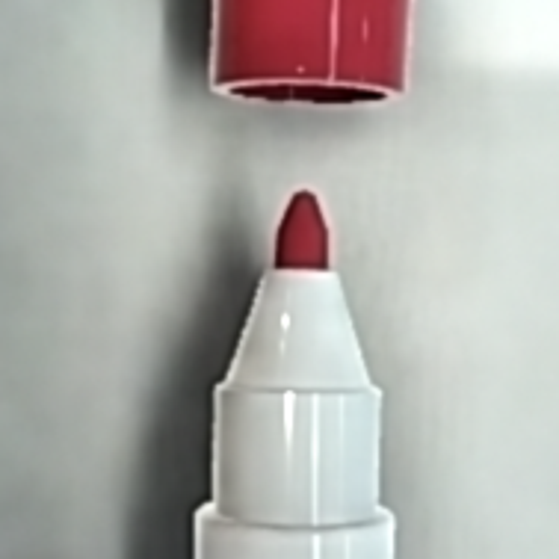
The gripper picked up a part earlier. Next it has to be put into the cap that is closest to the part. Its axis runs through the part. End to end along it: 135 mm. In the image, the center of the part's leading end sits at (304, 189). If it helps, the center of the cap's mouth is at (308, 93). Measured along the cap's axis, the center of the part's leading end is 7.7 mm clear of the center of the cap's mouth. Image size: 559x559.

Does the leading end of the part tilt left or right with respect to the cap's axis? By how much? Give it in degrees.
0 deg
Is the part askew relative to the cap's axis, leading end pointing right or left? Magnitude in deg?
0 deg
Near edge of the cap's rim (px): (308, 83)
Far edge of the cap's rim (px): (307, 101)
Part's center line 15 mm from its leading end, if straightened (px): (297, 393)
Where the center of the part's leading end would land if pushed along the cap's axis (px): (309, 85)
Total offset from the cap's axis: 4.7 mm
